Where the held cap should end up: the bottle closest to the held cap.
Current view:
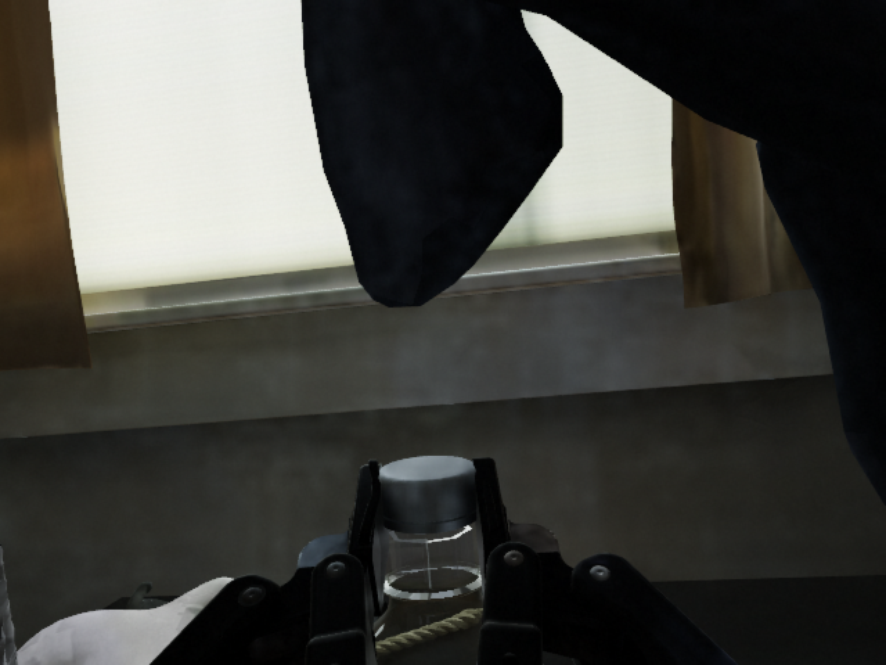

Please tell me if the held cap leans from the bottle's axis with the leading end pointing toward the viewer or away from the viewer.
away
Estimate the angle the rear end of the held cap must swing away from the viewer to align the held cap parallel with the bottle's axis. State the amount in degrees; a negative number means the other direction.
4.5
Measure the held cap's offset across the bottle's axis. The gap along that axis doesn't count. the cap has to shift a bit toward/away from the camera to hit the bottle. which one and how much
toward, 3.4 mm
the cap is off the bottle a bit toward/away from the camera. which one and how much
away, 3.4 mm
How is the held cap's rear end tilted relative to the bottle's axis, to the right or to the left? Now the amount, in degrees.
1.1 degrees right
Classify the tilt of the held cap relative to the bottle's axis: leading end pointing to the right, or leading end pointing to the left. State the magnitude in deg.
1.1 degrees left
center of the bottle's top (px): (430, 530)
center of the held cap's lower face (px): (430, 516)
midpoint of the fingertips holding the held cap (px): (429, 486)
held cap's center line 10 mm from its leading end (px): (427, 481)
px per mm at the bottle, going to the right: 3.6
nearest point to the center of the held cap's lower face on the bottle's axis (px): (429, 519)
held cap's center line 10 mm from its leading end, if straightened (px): (427, 480)
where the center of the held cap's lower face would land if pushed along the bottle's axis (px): (430, 527)
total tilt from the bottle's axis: 4.6 degrees
